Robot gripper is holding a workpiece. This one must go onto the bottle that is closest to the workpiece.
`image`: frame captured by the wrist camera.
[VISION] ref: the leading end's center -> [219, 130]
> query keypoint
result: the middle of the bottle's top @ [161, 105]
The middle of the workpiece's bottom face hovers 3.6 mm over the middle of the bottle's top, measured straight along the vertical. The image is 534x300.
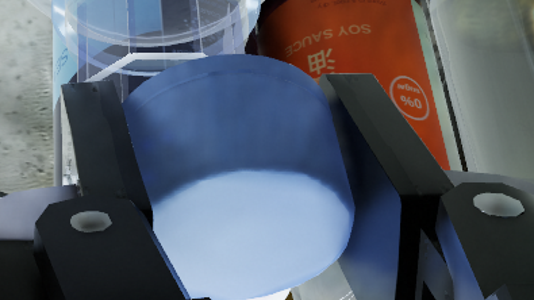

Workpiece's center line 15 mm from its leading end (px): [236, 217]
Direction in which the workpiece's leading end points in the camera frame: [-0.03, -0.71, 0.70]
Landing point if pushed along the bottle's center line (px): [216, 108]
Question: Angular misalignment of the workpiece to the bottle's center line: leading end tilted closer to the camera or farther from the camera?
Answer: Farther
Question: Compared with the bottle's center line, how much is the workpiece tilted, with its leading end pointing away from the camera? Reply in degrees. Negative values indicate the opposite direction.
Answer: 5
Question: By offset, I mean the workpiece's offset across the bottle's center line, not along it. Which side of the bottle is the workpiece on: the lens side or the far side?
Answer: the far side
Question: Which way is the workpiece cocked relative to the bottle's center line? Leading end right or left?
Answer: Left
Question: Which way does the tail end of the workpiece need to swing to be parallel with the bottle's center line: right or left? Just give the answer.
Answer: Left
